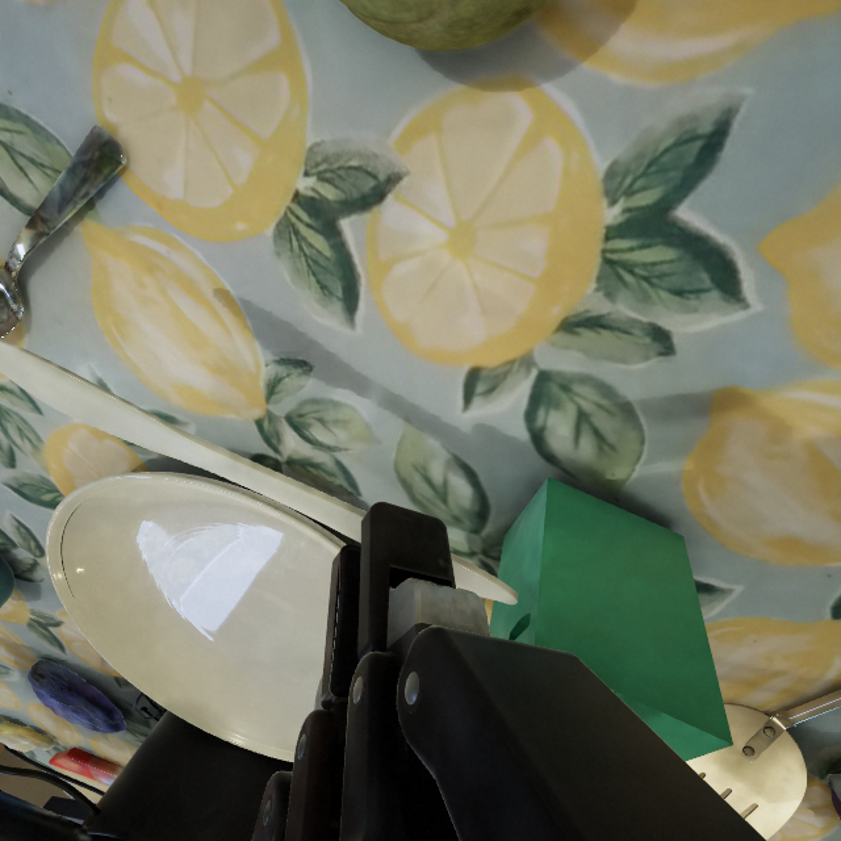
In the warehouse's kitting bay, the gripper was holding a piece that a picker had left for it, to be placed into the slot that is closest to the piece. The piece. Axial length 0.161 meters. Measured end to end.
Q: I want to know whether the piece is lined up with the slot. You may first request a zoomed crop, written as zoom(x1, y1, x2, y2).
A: zoom(410, 530, 610, 730)
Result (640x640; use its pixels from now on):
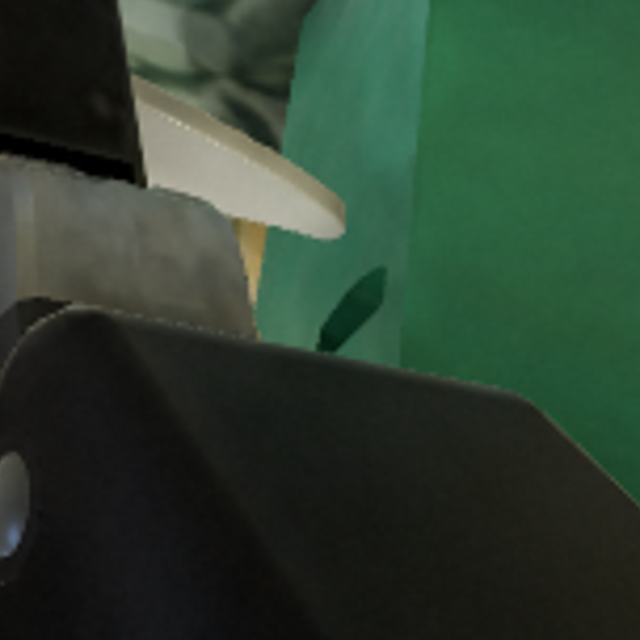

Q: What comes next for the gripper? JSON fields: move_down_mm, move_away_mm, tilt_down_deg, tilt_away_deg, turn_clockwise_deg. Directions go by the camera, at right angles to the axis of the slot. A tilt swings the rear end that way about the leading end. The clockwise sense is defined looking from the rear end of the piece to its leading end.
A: {"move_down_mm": 6.7, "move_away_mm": 5.8, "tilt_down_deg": 1, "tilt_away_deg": 11, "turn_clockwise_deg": 0}
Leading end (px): (339, 223)
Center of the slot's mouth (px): (350, 312)
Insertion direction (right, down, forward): [0.92, 0.40, -0.03]
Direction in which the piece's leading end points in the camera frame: [0.87, 0.46, 0.15]

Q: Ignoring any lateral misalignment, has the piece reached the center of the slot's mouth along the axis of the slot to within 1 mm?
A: No
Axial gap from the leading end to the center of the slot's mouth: 5 mm
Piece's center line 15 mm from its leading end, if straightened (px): (185, 154)
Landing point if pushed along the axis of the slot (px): (394, 247)
